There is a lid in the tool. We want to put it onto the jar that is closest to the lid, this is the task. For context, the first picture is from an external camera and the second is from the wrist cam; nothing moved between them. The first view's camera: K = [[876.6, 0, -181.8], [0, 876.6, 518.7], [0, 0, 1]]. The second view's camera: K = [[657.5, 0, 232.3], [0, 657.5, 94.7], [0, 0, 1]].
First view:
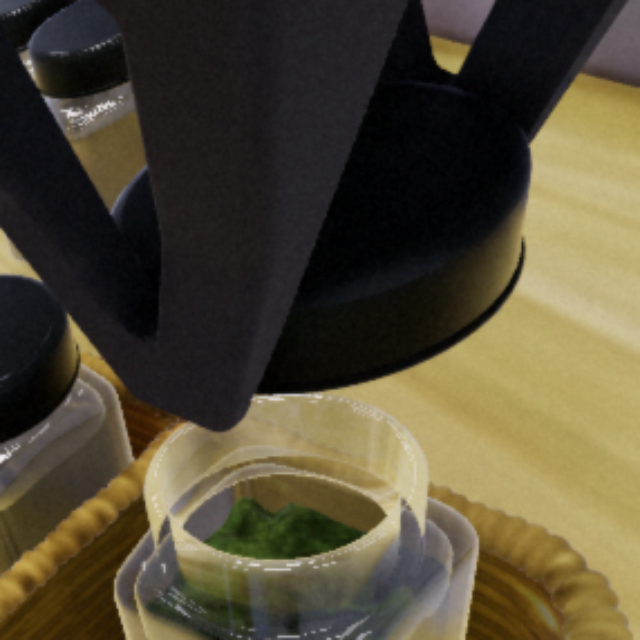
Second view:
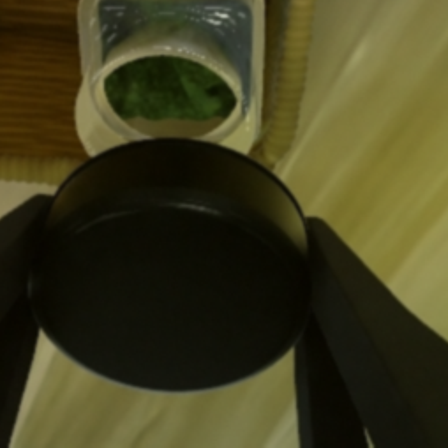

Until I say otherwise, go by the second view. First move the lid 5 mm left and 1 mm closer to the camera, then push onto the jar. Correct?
Yes. It's already straight, so go ahead.
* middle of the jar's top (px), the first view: (275, 472)
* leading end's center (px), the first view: (300, 275)
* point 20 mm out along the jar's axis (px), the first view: (266, 372)
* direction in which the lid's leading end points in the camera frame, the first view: [0.40, 0.64, 0.65]
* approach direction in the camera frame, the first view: [0.40, 0.64, 0.65]
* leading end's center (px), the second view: (177, 244)
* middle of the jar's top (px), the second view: (164, 125)
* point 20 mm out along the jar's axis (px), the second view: (154, 186)
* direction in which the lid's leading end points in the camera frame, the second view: [0.01, -0.51, 0.86]
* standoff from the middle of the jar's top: 33 mm
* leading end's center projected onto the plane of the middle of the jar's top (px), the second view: (189, 134)
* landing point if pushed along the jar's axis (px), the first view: (309, 455)
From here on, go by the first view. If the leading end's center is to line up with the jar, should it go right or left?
left
